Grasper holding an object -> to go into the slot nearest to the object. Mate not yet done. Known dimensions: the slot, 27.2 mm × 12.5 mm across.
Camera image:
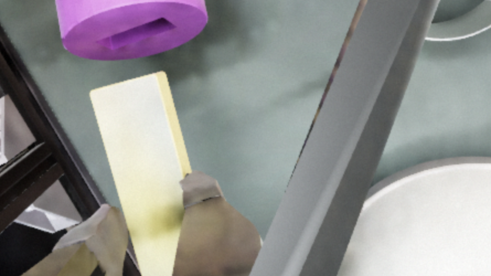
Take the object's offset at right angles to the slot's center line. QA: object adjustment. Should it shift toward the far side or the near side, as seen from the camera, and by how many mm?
Far side, 2 mm

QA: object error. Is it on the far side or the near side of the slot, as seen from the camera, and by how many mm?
Near side, 2 mm

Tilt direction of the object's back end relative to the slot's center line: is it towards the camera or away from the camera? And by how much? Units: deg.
away, 17 deg

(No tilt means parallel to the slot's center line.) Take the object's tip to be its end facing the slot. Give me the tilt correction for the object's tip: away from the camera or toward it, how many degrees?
Away from the camera, 17°

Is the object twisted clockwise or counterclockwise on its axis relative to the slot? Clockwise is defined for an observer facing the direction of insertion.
clockwise

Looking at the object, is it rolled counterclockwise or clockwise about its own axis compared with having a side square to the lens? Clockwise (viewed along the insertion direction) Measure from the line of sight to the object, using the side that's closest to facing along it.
counterclockwise

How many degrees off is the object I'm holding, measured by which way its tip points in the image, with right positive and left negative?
-5°

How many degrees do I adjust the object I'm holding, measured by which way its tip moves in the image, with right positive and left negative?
5°

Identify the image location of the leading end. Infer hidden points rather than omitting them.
[126, 80]

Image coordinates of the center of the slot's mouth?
[136, 34]

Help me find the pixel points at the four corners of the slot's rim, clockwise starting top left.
[94, 41], [163, 17], [177, 27], [112, 50]

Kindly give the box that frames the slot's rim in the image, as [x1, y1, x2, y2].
[94, 17, 177, 50]

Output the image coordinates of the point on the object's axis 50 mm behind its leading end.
[164, 215]

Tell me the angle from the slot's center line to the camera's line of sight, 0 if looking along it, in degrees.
69 deg

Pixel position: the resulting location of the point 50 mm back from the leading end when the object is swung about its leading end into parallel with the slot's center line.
[152, 224]

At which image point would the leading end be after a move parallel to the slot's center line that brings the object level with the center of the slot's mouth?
[118, 35]

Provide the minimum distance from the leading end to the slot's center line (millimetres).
6 mm
